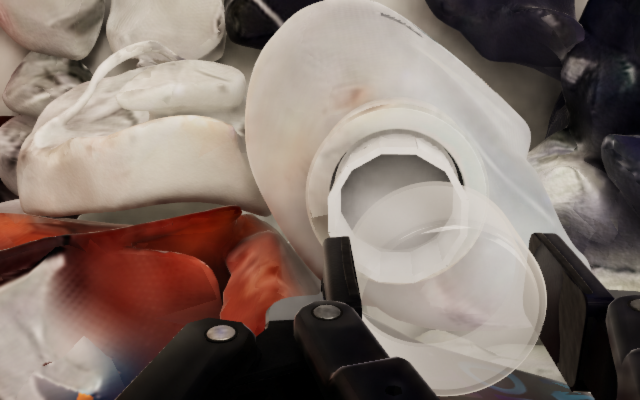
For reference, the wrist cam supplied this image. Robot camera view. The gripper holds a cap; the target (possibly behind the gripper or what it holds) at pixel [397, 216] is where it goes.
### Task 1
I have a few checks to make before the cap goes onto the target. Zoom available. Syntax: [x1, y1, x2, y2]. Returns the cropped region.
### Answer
[290, 50, 640, 400]
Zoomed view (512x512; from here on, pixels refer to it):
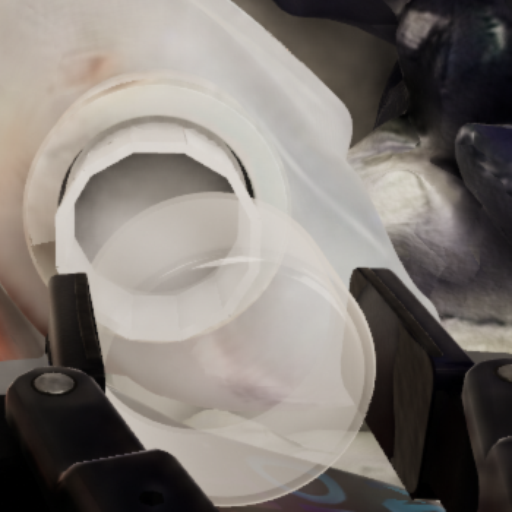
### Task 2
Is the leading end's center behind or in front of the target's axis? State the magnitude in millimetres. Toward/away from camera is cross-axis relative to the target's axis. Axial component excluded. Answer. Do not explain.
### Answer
behind, 10.3 mm
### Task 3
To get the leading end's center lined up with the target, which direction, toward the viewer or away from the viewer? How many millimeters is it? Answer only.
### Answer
toward, 10.3 mm
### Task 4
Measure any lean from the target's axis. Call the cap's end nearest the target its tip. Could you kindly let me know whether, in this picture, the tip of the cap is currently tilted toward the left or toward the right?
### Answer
The tip is tilted toward the left.
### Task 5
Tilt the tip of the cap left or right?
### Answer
Right
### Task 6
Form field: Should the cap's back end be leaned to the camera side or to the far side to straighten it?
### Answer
The back end should be leaned 6° to the camera side.
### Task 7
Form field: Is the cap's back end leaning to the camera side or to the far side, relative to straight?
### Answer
The back end leans 6° to the far side.
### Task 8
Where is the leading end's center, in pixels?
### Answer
(206, 317)
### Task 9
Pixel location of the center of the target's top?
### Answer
(157, 243)
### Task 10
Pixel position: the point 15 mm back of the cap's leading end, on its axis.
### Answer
(222, 354)
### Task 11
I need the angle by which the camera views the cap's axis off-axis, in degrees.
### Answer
25 degrees
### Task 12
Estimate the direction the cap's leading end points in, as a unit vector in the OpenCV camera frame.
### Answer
[-0.02, -0.30, 0.95]
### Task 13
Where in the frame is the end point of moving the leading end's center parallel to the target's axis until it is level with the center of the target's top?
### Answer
(201, 291)
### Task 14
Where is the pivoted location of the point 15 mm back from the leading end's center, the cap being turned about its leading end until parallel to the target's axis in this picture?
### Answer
(211, 346)
